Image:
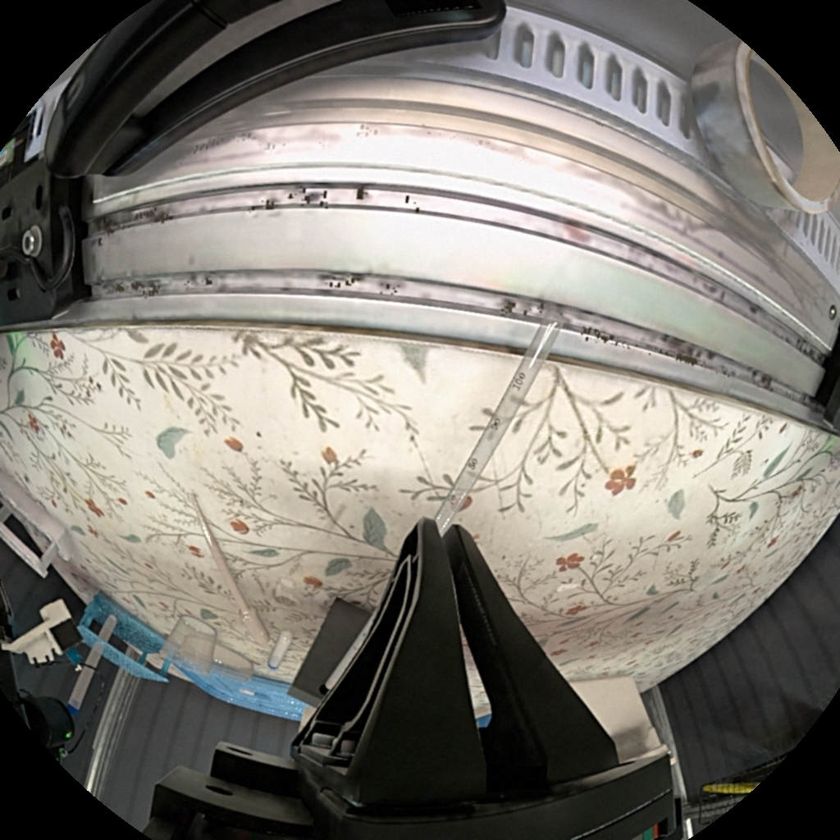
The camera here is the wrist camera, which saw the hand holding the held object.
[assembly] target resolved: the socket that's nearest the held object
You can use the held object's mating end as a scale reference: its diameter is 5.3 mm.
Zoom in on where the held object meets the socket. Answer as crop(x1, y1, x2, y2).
crop(280, 620, 380, 720)
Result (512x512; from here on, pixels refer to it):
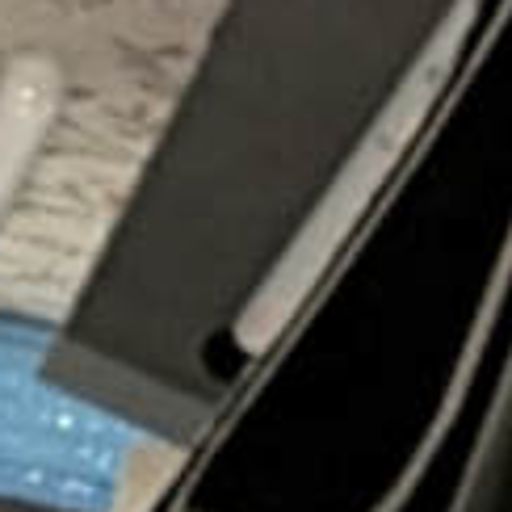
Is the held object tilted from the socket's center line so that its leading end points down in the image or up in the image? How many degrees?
Down, 9 degrees
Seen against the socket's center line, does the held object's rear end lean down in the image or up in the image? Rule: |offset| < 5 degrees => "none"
Up
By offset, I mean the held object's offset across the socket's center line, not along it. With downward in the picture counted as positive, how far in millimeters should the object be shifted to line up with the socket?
+3 mm
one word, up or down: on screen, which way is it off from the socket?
up
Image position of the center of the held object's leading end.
[254, 338]
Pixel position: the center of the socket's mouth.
[232, 356]
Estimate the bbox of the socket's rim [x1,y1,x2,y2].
[200, 327, 264, 385]
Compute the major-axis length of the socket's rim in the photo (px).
65 px
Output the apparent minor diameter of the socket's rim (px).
56 px
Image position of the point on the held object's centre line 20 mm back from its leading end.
[302, 273]
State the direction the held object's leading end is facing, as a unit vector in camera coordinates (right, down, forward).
[-0.42, 0.85, 0.31]
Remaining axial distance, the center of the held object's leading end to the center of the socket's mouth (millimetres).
0 mm
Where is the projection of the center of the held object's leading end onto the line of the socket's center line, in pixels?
[232, 356]
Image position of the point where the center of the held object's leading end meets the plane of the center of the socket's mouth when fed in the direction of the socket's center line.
[254, 338]
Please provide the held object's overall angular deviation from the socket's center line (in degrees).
9 degrees
